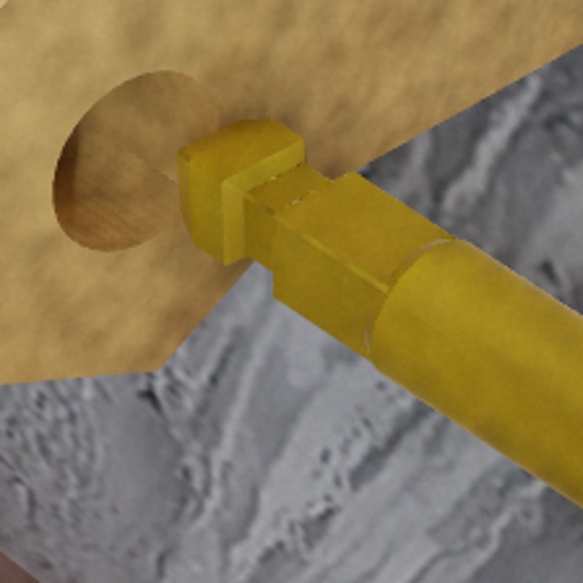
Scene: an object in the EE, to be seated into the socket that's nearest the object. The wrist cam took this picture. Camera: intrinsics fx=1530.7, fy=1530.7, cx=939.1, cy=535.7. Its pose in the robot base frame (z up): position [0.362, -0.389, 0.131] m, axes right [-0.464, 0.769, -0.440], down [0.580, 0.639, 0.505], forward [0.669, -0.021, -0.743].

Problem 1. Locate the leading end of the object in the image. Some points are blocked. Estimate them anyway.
[208, 164]

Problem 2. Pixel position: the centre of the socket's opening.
[140, 163]

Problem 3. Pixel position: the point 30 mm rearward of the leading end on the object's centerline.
[519, 370]

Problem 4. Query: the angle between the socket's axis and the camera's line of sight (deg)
53.2 degrees

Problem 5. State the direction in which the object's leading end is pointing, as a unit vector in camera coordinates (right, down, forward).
[-0.83, -0.54, 0.11]

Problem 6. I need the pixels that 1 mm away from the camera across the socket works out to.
9.4

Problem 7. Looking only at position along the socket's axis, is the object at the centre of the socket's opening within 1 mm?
yes

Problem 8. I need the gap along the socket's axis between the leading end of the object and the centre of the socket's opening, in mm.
0.1 mm

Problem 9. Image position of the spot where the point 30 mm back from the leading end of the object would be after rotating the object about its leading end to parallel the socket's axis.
[517, 369]

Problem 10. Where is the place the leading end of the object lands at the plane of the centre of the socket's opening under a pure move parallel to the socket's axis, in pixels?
[207, 164]

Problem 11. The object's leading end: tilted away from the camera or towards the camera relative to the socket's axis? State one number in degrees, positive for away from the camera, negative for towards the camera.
-0.9

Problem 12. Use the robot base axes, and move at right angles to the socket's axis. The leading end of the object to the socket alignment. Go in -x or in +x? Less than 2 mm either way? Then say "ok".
-x

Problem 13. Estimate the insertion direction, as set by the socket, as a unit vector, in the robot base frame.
[0.16, -0.99, 0.00]

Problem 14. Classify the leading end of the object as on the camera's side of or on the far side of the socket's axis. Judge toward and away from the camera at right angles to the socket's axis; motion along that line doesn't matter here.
far side

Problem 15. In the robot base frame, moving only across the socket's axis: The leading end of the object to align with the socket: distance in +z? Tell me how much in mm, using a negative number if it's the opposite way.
+6.3

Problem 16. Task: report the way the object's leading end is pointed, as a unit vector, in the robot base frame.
[0.15, -0.99, 0.01]
